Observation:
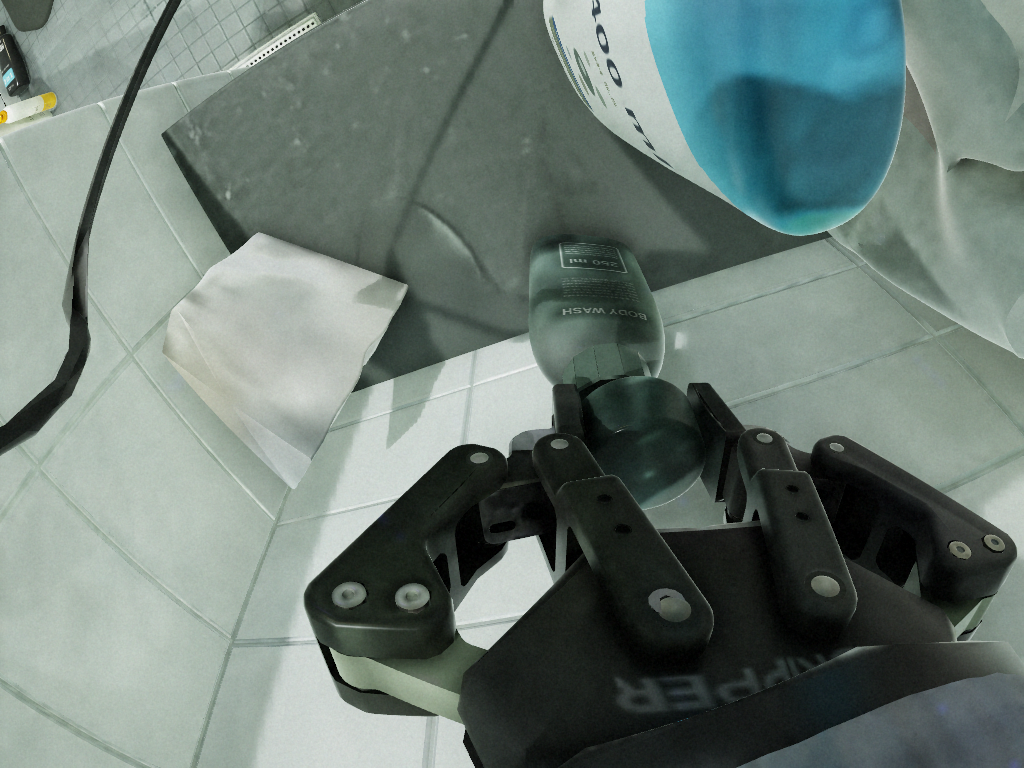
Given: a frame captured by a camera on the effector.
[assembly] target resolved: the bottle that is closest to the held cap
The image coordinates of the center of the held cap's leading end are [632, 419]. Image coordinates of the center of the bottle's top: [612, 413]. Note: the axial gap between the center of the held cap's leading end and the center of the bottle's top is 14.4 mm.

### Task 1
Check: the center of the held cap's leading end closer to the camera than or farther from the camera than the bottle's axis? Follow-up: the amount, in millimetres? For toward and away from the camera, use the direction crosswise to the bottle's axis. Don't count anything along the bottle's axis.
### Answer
7.9 mm closer
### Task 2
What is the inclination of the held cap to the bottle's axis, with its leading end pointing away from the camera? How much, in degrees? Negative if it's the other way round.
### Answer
1
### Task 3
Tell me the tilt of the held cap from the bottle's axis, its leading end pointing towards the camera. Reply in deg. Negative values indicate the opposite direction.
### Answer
-1
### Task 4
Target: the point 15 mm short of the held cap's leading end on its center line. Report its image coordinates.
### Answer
[640, 451]
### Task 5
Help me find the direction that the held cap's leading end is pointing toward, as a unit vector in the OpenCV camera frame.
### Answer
[0.02, -0.57, 0.82]
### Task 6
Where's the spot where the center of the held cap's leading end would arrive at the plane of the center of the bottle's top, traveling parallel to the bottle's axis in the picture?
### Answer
[625, 391]
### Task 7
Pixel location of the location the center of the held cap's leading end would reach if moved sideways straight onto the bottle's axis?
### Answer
[617, 441]
